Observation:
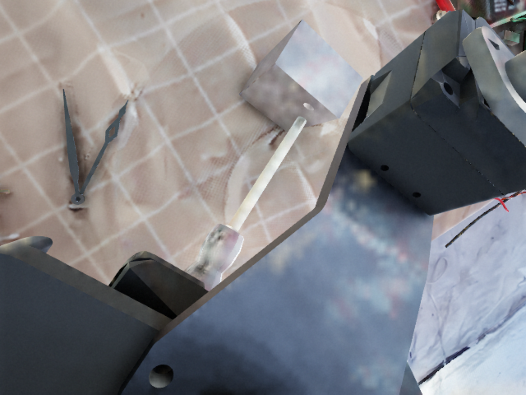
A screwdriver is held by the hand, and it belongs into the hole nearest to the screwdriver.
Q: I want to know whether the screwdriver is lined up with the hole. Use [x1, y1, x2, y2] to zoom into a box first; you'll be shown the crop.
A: [260, 70, 360, 170]
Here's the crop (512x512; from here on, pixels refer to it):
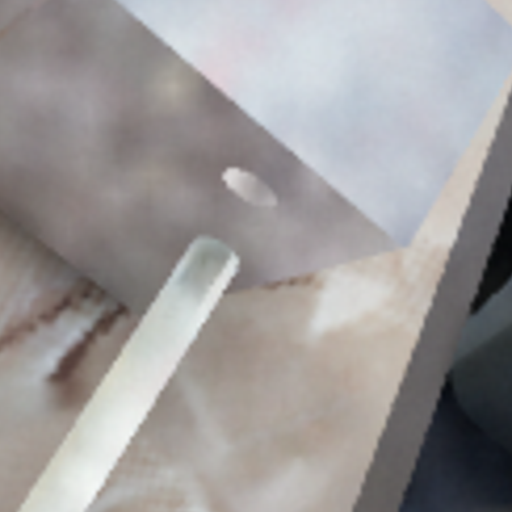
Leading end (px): (214, 255)
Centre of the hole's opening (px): (250, 188)
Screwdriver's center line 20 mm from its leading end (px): (141, 380)
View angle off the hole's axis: 65 degrees
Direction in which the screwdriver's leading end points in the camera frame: [0.47, -0.82, 0.33]
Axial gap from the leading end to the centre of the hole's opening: 10 mm
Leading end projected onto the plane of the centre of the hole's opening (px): (254, 189)
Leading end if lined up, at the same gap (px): (210, 253)
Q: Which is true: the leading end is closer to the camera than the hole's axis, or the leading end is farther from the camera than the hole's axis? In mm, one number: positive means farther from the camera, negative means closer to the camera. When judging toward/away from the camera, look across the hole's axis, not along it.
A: 0
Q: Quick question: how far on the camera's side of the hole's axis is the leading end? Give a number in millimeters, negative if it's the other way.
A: 0
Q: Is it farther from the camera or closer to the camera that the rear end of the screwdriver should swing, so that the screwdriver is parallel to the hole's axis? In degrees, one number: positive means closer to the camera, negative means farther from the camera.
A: -14
